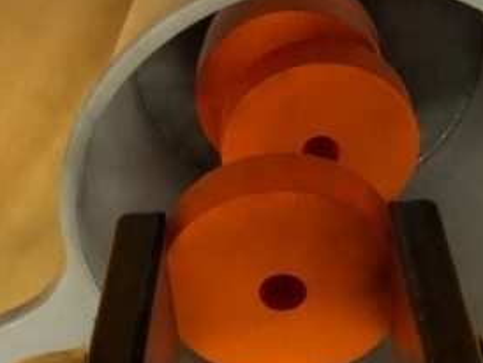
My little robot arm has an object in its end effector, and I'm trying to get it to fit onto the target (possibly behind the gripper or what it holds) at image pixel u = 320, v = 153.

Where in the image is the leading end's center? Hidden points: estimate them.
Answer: (281, 250)
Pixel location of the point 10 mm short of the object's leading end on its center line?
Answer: (282, 293)
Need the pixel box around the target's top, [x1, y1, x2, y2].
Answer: [221, 63, 419, 231]
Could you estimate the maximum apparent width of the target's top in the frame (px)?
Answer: 200
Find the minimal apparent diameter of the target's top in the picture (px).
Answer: 167
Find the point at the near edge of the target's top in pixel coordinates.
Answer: (311, 62)
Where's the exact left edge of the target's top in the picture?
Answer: (221, 165)
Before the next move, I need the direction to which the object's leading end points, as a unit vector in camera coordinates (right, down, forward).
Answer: [-0.01, -0.61, 0.79]
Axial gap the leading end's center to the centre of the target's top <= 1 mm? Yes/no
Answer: No
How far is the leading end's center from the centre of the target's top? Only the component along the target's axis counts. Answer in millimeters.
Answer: 30.8 mm
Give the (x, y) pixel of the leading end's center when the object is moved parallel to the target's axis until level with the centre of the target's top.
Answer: (273, 146)
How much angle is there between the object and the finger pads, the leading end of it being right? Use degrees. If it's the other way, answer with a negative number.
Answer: 0
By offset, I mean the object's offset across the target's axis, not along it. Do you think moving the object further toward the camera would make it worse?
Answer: Yes
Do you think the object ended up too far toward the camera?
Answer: Yes
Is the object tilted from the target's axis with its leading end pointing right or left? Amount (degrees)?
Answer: 2° right
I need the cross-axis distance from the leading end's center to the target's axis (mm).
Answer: 8.8
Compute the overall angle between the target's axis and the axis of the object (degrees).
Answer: 2
